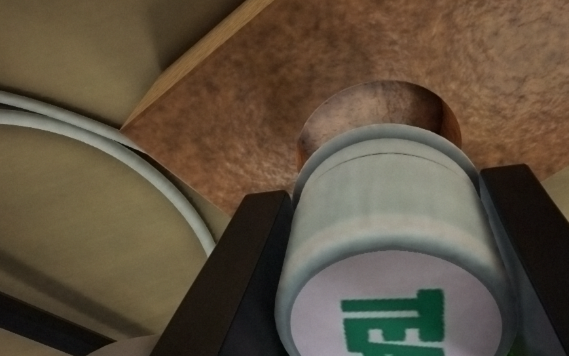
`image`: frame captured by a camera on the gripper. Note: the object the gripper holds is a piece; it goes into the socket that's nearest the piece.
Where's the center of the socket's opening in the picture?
[379, 156]
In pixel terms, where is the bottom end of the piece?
[387, 208]
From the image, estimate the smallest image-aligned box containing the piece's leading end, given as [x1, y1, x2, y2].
[293, 123, 485, 280]
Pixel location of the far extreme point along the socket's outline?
[395, 215]
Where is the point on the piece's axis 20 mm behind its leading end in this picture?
[393, 306]
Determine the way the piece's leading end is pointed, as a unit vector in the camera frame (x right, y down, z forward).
[0.06, -0.40, 0.92]
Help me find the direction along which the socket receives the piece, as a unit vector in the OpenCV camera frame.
[-0.09, -0.47, 0.88]
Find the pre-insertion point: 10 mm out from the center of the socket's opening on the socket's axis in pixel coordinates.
[387, 183]
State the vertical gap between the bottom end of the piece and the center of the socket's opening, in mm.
23.3 mm
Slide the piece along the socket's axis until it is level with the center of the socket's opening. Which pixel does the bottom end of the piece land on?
[368, 136]
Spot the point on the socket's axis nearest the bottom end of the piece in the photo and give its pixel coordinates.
[401, 231]
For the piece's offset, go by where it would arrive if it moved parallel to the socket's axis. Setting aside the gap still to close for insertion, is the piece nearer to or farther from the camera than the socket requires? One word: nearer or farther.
nearer
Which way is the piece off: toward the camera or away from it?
Toward the camera, 6.1 mm.
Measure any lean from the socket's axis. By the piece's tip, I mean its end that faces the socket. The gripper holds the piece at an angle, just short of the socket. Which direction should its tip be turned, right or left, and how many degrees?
Left, 7 degrees
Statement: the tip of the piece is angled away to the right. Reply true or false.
true
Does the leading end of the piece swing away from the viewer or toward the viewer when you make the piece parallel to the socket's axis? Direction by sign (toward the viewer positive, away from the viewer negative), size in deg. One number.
7
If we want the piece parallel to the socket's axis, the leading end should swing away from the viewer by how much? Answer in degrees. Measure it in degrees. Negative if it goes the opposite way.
-7
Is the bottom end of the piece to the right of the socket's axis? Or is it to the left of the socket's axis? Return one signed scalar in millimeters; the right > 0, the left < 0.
-1.3
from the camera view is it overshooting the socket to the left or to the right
to the left
